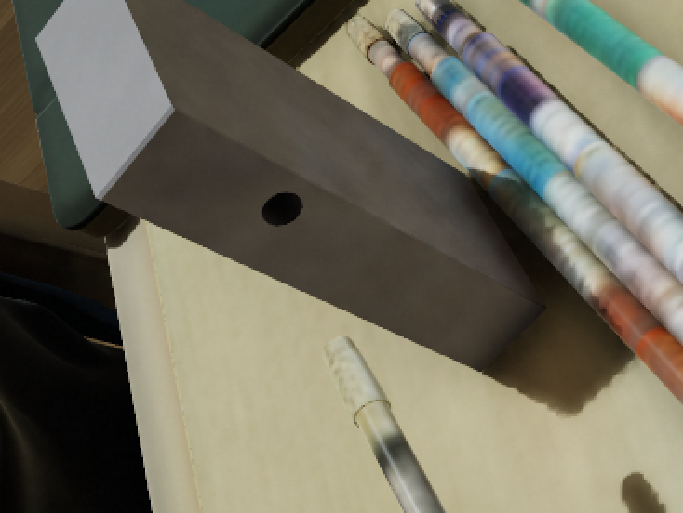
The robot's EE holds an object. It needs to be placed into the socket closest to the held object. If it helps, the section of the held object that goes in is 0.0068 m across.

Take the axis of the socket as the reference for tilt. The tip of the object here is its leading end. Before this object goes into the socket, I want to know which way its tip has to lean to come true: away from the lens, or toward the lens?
Away from the lens

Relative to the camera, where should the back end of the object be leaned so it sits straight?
Toward the camera

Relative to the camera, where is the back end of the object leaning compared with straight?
Away from the camera

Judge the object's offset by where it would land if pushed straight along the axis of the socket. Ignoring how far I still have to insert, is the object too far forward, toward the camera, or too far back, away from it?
It's too far back.

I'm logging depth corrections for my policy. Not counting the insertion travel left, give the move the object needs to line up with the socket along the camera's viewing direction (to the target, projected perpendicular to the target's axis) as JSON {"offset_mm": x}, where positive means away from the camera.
{"offset_mm": -7}

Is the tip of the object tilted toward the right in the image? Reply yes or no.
no

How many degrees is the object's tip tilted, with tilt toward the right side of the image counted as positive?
-2°

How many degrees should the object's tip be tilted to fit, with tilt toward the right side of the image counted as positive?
2°
